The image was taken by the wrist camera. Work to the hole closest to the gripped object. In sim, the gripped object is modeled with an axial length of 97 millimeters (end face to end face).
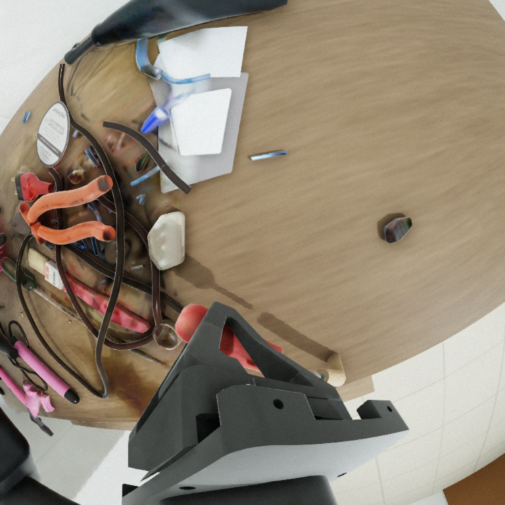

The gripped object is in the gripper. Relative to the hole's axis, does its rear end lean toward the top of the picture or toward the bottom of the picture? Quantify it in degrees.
Up, 12.4 degrees

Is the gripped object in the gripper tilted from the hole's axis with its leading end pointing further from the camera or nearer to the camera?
Nearer

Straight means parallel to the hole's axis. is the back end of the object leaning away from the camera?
yes

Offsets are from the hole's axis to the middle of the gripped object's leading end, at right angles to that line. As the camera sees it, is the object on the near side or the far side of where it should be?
the near side

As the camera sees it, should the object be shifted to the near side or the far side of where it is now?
the far side
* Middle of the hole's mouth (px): (321, 377)
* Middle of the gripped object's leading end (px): (320, 377)
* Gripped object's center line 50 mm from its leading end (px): (253, 350)
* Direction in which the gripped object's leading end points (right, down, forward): [0.86, 0.48, 0.16]
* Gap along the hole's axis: 0.56 cm
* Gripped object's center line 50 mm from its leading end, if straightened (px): (266, 371)
